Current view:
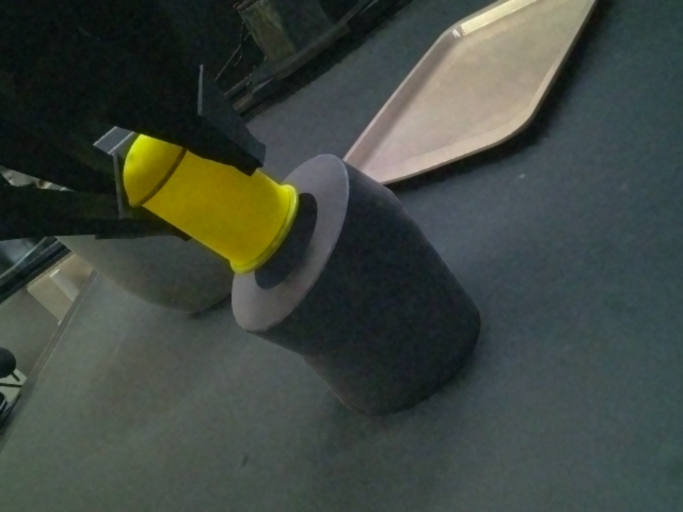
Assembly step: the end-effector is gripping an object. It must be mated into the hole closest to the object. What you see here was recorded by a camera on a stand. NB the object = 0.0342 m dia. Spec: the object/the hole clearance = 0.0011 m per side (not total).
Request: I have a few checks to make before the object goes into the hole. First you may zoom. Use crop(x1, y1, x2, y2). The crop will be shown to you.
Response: crop(50, 110, 390, 450)
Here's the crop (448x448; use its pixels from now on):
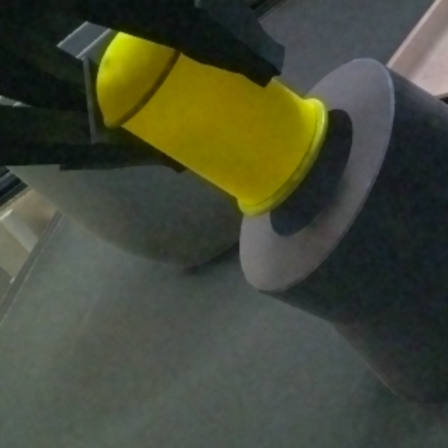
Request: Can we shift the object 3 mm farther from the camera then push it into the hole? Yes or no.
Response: No. Tilt the object's back end 6° down in the image, pivoting on its leading end. Then make that move, and slide it straight in.
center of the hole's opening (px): (309, 171)
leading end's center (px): (284, 158)
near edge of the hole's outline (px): (337, 186)
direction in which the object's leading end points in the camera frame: [0.72, 0.50, 0.49]
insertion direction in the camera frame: [0.77, 0.41, 0.49]
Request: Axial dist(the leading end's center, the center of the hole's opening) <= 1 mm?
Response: no
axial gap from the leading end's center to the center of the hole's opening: 9 mm
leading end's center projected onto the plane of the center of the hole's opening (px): (313, 173)
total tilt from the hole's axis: 6°
